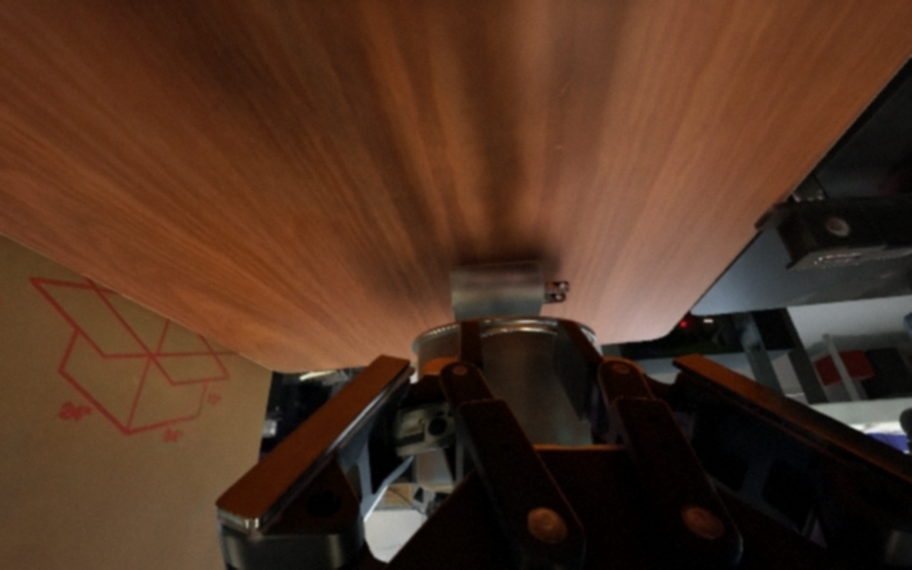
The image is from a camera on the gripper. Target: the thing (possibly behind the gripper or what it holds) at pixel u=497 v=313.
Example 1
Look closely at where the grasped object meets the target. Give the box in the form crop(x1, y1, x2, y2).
crop(370, 200, 690, 520)
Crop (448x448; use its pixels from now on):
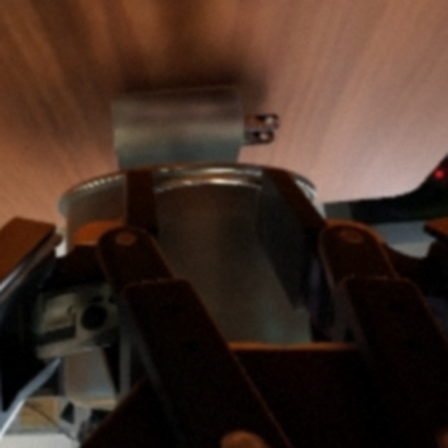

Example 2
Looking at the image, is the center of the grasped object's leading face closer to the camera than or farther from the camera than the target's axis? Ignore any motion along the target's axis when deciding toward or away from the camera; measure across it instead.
Farther

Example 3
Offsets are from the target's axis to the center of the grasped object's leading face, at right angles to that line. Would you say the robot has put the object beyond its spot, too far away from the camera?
Yes

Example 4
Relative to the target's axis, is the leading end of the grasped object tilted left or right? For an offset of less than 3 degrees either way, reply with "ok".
ok

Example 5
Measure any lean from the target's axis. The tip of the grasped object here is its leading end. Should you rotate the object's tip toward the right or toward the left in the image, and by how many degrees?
Toward the left, 2°

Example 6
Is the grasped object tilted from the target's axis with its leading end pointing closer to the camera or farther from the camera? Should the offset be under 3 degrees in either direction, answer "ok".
Closer

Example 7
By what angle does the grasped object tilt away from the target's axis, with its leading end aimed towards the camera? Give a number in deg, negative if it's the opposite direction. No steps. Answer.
4

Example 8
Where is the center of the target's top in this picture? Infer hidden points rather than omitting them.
x=178, y=159

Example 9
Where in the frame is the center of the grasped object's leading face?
x=184, y=201

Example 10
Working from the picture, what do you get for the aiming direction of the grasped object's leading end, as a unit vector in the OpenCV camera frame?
[-0.03, -0.92, 0.39]

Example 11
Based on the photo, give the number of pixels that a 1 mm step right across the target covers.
2.6

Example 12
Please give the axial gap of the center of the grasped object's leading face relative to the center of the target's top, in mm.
15.3 mm

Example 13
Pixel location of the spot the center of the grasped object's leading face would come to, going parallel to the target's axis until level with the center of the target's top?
x=180, y=164
